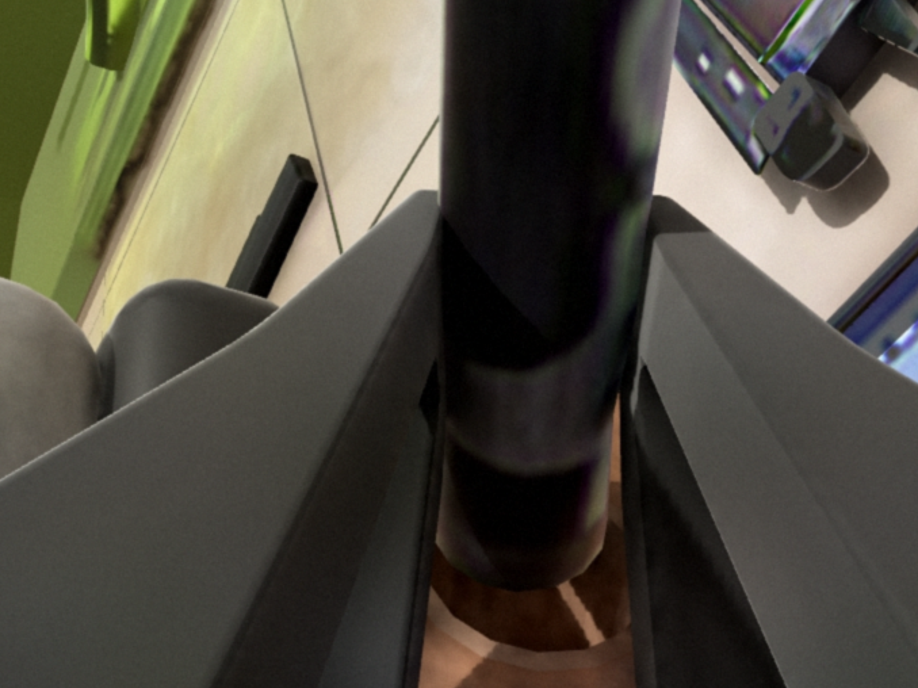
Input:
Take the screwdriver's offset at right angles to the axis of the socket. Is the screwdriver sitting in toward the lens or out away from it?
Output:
out
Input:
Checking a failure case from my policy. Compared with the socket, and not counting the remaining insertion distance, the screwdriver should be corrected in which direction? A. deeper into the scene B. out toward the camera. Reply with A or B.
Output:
B
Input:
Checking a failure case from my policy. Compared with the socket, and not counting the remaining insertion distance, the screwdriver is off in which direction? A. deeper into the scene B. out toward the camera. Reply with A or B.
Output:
A
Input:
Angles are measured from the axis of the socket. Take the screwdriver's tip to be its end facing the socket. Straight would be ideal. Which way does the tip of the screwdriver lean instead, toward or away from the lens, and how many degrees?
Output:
Away from the lens, 10.2°
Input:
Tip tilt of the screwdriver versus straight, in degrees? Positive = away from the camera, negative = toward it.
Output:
+10.2°
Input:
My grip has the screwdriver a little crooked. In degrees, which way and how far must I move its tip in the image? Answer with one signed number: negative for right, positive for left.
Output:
2.7°
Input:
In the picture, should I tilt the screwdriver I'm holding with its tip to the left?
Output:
Yes
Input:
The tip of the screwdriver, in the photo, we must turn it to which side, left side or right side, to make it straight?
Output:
left
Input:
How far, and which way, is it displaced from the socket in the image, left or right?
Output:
2.6 mm left
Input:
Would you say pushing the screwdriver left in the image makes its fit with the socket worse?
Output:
Yes
